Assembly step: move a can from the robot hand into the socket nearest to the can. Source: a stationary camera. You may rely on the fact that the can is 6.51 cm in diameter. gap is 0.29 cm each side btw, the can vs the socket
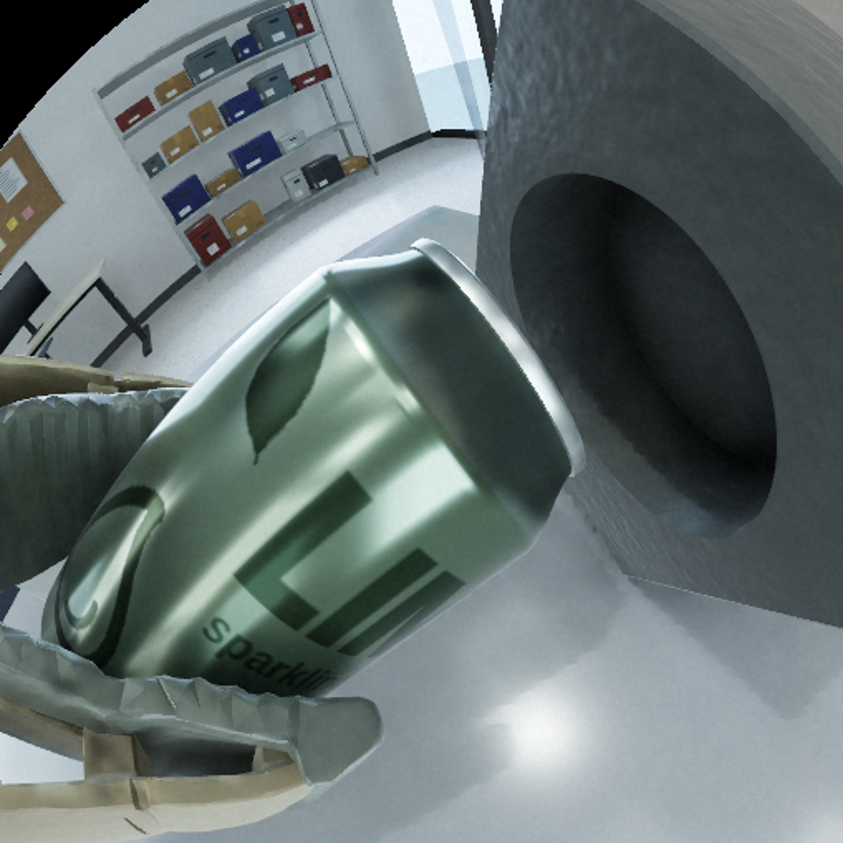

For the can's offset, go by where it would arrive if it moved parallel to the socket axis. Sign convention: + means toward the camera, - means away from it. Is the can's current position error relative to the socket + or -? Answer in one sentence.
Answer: The error is -.

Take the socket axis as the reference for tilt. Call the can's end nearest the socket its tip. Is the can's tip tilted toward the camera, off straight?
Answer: Yes.

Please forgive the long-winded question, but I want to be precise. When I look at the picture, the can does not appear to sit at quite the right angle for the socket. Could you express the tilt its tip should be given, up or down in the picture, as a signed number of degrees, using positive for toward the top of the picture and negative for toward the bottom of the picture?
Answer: -6°

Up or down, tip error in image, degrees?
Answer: Up 6°

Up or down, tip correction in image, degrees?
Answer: Down 6°

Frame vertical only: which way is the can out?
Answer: Toward the top

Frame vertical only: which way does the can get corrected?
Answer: Toward the bottom
